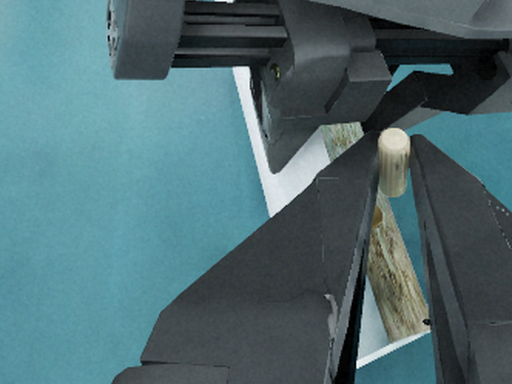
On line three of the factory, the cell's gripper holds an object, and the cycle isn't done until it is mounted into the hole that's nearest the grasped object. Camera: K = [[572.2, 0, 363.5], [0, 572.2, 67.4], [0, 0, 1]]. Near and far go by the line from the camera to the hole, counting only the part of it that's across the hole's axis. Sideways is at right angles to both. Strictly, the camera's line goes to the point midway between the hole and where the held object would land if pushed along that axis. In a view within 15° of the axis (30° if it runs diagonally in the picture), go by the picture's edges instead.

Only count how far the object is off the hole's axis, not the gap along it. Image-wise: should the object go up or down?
Down
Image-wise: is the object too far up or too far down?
Too far up
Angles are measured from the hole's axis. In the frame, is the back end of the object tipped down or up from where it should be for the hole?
up
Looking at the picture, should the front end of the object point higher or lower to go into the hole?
higher
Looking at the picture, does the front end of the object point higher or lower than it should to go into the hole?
lower
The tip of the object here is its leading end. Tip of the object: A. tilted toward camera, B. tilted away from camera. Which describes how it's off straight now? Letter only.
B
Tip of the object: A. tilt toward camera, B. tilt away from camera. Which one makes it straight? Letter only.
A
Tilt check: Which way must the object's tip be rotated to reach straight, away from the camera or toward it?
The tip must be rotated 17.9° toward the camera.
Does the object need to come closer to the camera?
No.
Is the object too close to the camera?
Yes.
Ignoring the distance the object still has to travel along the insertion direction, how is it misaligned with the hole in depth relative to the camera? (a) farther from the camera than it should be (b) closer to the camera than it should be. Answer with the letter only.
b
